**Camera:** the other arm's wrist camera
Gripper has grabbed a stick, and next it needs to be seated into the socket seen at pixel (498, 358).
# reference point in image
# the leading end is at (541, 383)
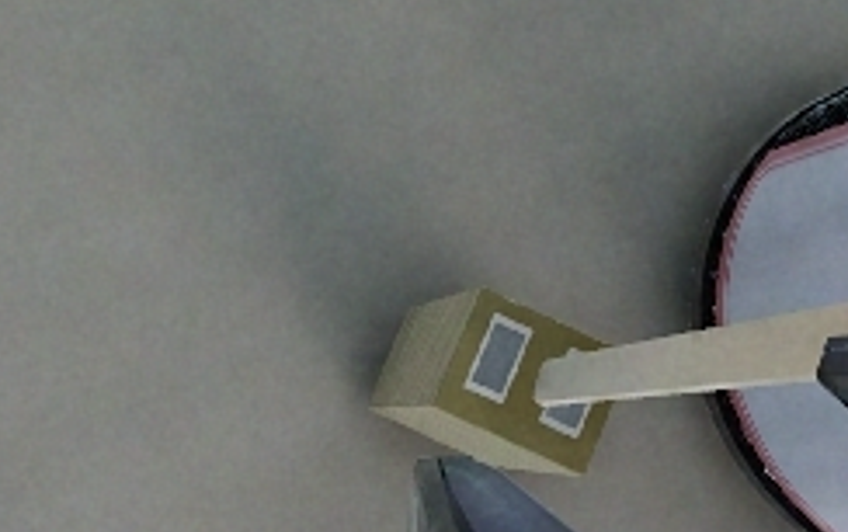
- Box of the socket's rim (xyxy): [470, 321, 526, 395]
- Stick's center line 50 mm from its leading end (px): (648, 368)
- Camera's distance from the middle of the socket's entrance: 27.0 cm
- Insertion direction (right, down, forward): [0.02, 0.19, 0.98]
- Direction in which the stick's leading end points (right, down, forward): [0.04, 0.20, 0.98]
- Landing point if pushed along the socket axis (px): (537, 383)
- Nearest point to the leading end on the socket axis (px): (502, 357)

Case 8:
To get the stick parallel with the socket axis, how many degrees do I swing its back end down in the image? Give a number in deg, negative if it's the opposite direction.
1

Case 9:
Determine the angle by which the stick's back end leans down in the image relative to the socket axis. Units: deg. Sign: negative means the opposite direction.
-1

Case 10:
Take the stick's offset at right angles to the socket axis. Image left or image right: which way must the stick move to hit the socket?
Image left

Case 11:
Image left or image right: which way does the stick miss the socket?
Image right

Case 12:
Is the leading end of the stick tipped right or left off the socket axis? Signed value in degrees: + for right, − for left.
1

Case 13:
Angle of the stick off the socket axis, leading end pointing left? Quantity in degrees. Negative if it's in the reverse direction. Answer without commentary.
-1

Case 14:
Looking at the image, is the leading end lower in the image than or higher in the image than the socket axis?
Lower

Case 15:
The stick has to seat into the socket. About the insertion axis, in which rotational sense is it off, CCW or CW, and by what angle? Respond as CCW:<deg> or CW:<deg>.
CCW:8
